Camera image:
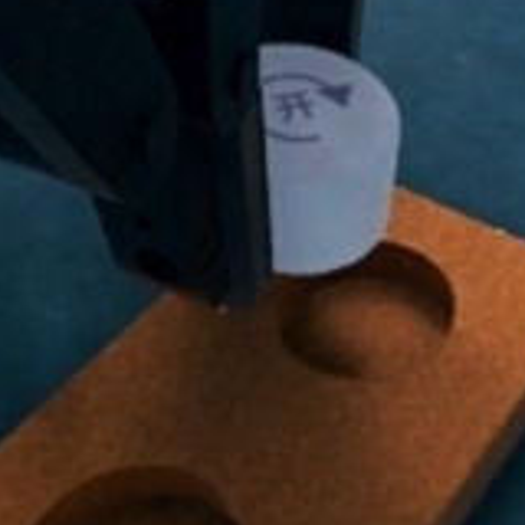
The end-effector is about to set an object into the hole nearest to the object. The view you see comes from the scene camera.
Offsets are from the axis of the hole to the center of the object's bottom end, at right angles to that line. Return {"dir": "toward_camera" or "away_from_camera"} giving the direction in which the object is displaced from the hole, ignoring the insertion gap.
{"dir": "away_from_camera"}
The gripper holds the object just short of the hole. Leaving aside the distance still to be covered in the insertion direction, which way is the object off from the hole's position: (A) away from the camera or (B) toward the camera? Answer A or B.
A
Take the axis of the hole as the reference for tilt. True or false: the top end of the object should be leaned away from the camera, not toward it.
True
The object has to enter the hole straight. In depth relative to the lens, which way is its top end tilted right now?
Toward the lens
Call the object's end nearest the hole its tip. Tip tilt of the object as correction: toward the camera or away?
As correction, the tip should be tilted 4° toward the camera.
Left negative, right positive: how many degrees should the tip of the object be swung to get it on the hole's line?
7°
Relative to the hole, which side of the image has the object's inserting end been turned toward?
Left
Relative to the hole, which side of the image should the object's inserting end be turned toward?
Right
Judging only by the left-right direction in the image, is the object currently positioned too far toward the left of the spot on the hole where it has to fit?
Yes
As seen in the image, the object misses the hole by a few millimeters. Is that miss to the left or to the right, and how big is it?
To the left, 10 mm
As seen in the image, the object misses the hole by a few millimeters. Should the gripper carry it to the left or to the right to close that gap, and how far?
To the right, 10 mm
